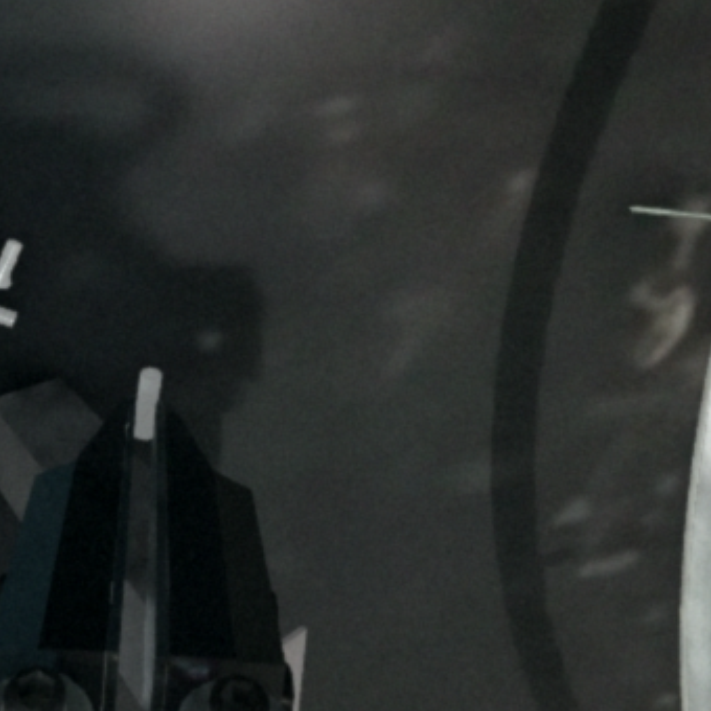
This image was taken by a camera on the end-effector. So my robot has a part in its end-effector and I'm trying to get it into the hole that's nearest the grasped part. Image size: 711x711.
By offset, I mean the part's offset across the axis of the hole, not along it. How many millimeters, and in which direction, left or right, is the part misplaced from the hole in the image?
2.4 mm, left
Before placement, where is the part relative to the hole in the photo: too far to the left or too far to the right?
It's too far to the left.
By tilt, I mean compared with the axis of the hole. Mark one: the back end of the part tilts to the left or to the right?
right
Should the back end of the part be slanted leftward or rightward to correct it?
It should be slanted leftward.
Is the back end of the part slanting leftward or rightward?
It slants rightward.
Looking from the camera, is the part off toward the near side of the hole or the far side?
Near side
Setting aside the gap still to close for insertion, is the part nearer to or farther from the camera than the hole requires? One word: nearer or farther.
nearer
